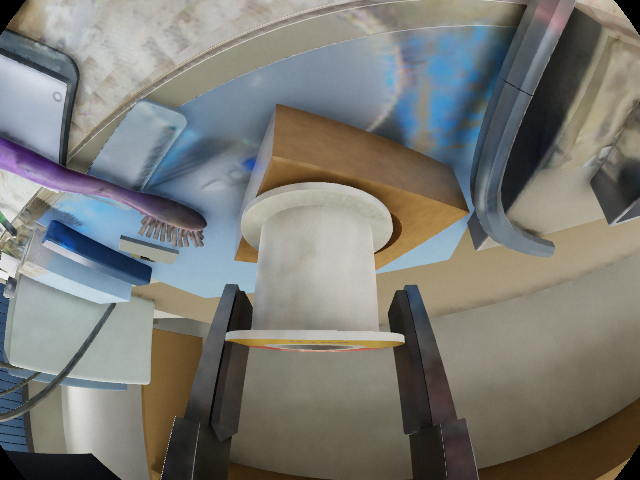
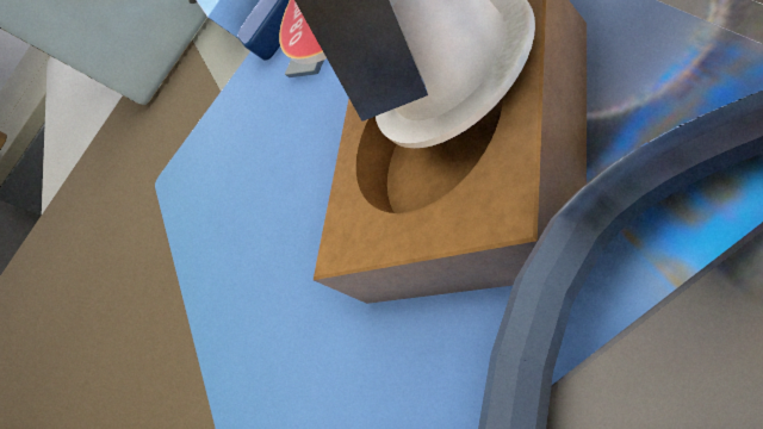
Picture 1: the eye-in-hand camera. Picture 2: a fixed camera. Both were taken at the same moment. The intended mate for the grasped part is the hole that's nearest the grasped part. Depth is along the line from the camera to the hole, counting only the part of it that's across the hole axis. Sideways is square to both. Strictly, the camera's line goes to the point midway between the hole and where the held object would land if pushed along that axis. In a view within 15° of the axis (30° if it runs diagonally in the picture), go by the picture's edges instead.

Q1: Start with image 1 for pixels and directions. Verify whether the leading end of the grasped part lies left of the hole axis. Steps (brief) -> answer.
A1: Leading end at (316, 230), hole at (338, 239)
Gap along the axis ≈ 3.3 mm
Pushed straight in, it lands at (316, 221)
Its miss has a component of 20.4 px left
Scale that way ≈ 2.74 px/mm
Offset = 20.4 / 2.74 = 7.4 mm
Answer: Yes
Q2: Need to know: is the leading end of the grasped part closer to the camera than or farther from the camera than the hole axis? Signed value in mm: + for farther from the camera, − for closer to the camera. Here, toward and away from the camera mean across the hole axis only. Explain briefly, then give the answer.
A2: Image 1: leading end at (316, 230), hole at (338, 239)
Image 2: leading end at (450, 67), hole at (422, 127)
Let g be the gap along the axis, d the offset away from image 1's camera, and s the offset to the right in image 1
s ≈ -7.4 mm
In image 1 it looks -3.8 mm out along the axis: 0.9 g + 0.43 d + 0.02 s = -3.8
In image 2 it looks -17.0 mm across the axis (down is positive): 0.94 d + 0.33 s = -17.0
Solving: g = 3.3 mm, d = -15.5 mm
Answer: -15.5
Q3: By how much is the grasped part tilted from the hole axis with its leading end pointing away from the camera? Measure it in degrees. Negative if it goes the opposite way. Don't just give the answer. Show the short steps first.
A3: Leading end at (316, 230)
30 mm back along its center line: (315, 320)
If it were straight, that would be at (321, 321)
The difference has a component of 0.5 px closer to the camera
At about 0.51 px/mm, that's 0.5 / 0.51 = 1.0 mm
Its tail end leans asin(1.0 / 30) = 2° that way, so its leading end points farther from the camera
Answer: 2
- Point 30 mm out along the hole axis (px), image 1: (344, 316)
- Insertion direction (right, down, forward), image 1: [-0.06, -0.90, 0.43]
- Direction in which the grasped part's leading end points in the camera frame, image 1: [0.01, -0.89, 0.46]
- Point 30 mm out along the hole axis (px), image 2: (344, 67)
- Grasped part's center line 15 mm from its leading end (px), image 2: (415, 31)
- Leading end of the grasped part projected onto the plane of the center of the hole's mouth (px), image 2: (458, 74)
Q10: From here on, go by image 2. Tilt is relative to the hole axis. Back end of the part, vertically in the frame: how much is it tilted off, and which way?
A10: 3°, up
